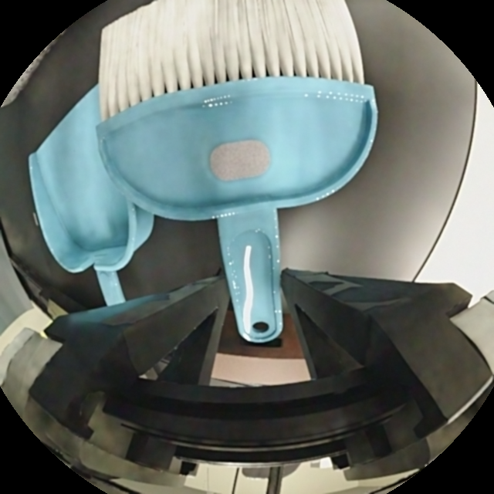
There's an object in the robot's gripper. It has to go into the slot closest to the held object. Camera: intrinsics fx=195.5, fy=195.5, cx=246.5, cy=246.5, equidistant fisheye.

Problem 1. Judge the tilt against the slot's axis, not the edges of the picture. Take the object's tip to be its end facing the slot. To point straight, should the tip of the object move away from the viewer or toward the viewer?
away

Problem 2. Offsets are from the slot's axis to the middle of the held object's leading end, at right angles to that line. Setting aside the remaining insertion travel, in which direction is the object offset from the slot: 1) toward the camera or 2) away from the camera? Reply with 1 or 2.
1

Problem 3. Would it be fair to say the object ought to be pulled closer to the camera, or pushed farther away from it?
pushed

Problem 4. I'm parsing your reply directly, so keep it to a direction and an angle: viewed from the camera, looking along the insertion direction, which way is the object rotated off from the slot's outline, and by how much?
counterclockwise 8.6°

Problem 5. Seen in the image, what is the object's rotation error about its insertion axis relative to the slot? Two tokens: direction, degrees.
anticlockwise 8.6

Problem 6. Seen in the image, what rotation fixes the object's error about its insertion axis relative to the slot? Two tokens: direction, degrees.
clockwise 8.6
